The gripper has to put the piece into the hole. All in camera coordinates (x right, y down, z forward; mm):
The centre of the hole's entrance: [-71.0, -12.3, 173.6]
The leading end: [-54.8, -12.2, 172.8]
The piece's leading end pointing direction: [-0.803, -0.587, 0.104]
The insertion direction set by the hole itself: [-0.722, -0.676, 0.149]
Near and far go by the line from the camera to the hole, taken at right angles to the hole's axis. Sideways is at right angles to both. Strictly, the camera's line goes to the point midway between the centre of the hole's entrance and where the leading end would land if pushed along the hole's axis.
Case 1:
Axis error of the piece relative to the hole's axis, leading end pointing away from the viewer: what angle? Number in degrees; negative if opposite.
-1.1

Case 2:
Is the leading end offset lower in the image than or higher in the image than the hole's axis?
Higher

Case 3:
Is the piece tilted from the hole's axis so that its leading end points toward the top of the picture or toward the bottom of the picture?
Down
